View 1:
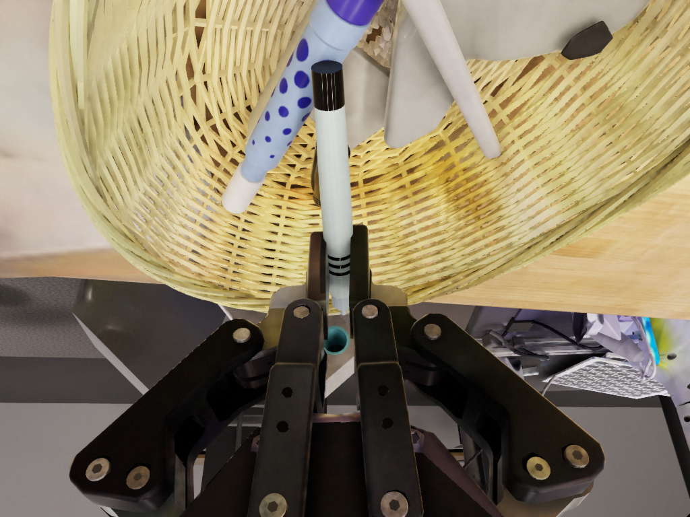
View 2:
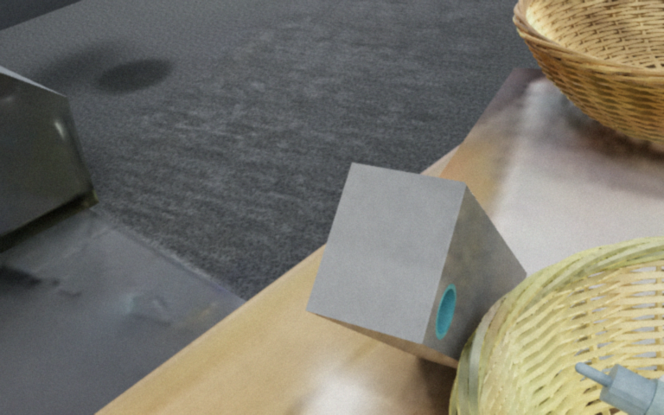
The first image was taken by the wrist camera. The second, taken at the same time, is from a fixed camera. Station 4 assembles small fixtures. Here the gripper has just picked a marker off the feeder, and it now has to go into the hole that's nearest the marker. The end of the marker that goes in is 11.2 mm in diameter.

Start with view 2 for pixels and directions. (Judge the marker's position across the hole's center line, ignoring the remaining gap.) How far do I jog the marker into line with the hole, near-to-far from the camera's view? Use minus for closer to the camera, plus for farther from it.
+3 mm

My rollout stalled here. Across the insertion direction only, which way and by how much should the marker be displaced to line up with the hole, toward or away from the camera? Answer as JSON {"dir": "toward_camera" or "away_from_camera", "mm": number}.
{"dir": "away_from_camera", "mm": 3}

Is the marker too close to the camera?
Yes.

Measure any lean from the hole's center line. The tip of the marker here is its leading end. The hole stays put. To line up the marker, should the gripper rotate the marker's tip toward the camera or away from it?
Rotate the tip 14° away from the camera.

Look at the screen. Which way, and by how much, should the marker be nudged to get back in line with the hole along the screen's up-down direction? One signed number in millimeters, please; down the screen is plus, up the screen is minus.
-4 mm

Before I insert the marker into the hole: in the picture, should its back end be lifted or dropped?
Lifted

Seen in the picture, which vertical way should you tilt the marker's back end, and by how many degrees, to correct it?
Up, 12°

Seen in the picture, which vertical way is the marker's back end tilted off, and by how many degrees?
Down, 12°
